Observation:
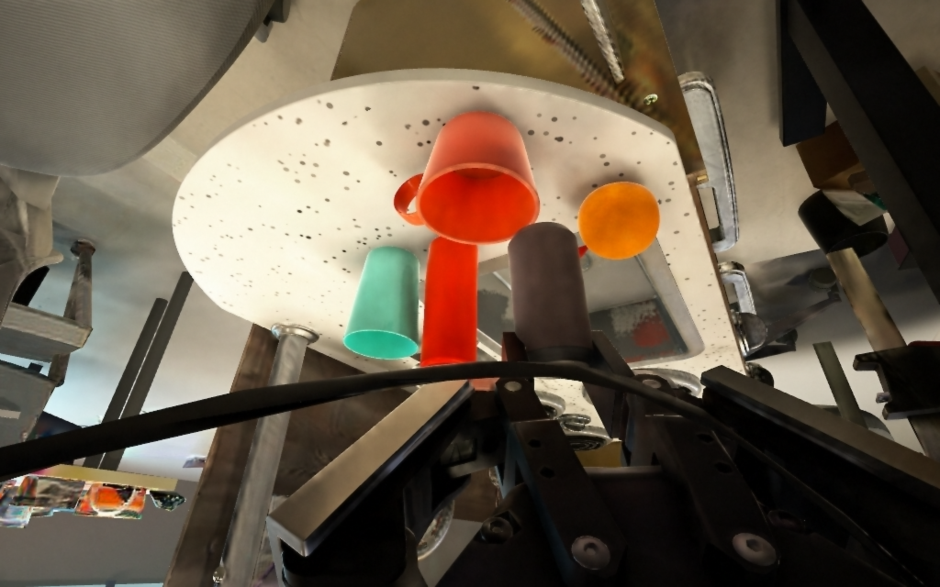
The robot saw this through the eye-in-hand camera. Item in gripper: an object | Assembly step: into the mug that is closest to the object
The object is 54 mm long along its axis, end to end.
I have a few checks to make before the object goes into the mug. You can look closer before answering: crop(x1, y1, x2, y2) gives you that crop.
crop(340, 0, 770, 430)
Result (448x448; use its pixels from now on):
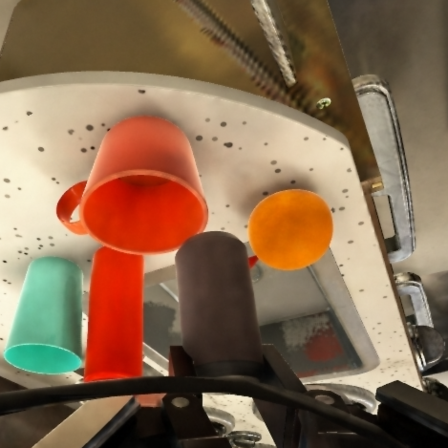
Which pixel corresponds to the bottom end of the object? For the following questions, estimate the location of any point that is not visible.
[209, 247]
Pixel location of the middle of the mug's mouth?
[143, 218]
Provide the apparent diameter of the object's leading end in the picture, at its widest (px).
65
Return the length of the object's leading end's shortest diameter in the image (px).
33
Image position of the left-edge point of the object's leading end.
[177, 249]
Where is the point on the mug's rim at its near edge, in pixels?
[139, 174]
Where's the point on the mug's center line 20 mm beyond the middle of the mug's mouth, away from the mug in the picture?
[141, 254]
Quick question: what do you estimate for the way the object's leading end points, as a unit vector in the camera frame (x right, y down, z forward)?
[-0.04, -0.91, 0.41]
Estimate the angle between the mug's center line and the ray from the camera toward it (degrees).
50
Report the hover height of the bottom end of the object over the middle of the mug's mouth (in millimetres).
28
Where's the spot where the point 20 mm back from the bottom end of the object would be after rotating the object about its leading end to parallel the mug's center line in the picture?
[211, 291]
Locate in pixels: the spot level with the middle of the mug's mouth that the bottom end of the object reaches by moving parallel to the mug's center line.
[207, 192]
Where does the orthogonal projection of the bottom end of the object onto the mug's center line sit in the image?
[140, 270]
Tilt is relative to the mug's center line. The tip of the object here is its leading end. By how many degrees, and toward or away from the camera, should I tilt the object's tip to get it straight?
6 degrees, away from the camera.
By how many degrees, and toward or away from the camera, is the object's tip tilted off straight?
6 degrees, toward the camera.
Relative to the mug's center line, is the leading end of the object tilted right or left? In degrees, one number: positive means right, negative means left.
-4
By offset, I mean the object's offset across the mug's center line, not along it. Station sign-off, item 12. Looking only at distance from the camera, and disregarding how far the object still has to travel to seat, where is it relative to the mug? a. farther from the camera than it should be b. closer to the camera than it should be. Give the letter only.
b
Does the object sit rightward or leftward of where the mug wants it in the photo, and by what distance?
Rightward, 28 mm
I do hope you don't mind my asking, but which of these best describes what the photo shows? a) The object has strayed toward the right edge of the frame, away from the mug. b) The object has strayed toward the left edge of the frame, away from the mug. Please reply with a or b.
a
